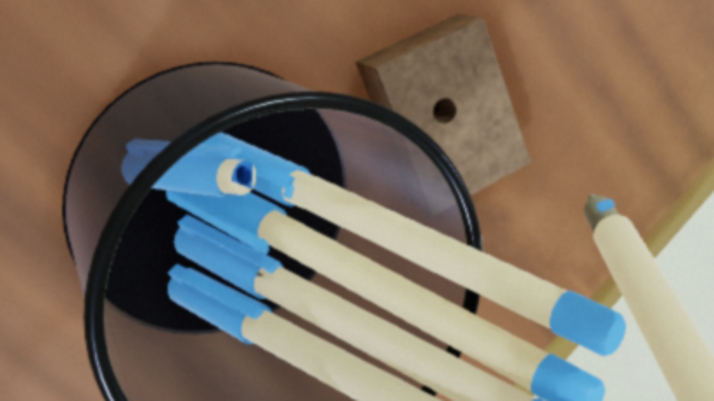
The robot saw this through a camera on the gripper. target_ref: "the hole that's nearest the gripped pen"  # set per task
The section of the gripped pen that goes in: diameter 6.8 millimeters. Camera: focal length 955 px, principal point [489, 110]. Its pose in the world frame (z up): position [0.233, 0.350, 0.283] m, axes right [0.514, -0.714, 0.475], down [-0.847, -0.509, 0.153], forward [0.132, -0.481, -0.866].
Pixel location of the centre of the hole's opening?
[444, 110]
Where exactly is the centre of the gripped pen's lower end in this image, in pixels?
[590, 196]
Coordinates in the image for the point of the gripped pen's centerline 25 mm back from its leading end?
[618, 245]
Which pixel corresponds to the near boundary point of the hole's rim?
[433, 106]
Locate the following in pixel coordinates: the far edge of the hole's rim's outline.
[455, 115]
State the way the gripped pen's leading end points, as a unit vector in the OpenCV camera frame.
[-0.13, -0.32, 0.94]
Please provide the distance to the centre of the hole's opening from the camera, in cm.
30.3 cm
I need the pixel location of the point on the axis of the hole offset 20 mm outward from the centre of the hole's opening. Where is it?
[473, 121]
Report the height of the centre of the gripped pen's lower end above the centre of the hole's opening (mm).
91.2
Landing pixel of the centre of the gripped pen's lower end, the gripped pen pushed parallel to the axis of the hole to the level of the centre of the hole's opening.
[426, 129]
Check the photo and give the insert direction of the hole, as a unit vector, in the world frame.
[0.00, 0.00, -1.00]
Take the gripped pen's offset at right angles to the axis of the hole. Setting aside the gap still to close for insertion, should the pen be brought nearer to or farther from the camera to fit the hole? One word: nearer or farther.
farther
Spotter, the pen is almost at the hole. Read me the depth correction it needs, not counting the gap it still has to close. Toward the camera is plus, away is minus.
-3.7 mm
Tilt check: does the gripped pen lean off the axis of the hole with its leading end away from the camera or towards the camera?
Away
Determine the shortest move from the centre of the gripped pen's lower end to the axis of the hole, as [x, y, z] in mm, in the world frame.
[8.1, -2.0, 0.0]
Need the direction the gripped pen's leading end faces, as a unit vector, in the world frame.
[0.33, -0.19, -0.92]
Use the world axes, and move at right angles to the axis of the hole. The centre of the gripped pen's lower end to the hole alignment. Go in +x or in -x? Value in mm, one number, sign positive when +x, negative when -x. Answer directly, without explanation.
8.1
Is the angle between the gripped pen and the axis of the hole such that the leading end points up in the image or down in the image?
Up
